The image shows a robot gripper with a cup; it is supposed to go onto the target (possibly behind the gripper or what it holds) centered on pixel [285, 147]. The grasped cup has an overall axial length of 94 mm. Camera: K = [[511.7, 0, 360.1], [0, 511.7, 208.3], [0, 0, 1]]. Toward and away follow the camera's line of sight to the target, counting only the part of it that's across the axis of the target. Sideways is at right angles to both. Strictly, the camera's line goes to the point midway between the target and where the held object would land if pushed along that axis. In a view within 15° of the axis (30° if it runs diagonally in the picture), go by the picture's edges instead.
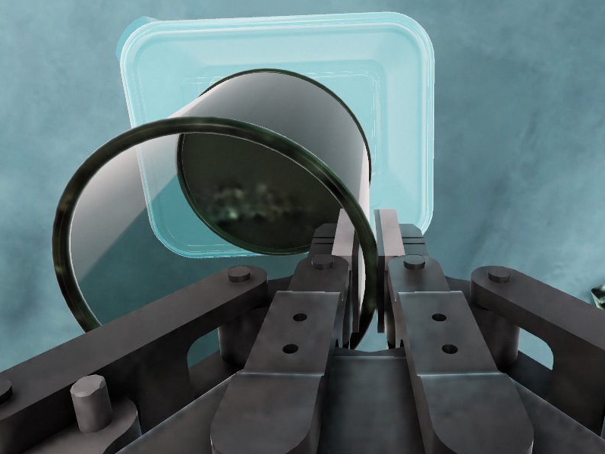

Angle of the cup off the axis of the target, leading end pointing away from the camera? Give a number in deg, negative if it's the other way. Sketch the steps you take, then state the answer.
Leading end at [274, 167]
50 mm back along its center line: [249, 214]
If it were straight, that would be at [254, 205]
The difference has a component of 10.4 px farther from the camera
At about 2.66 px/mm, that's 10.4 / 2.66 = 3.9 mm
Its tail end leans asin(3.9 / 50) = 4° that way, so its leading end points closer to the camera
Answer: -4

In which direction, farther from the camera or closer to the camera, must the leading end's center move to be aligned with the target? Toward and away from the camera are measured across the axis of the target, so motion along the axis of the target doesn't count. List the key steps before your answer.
Leading end at [274, 167], target at [285, 147]
Gap along the axis ≈ 21.8 mm
Pushed straight on, it lands at [280, 155]
Its miss has a component of 9.1 px farther from the camera
Scale that way ≈ 2.02 px/mm
Offset = 9.1 / 2.02 = 4.5 mm
Answer: closer

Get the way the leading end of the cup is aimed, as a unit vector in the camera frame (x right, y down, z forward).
[0.02, -0.40, 0.92]

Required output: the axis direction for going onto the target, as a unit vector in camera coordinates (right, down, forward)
[-0.02, -0.34, 0.94]

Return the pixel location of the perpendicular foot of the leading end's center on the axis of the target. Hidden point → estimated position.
[279, 158]

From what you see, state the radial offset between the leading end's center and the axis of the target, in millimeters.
4.5
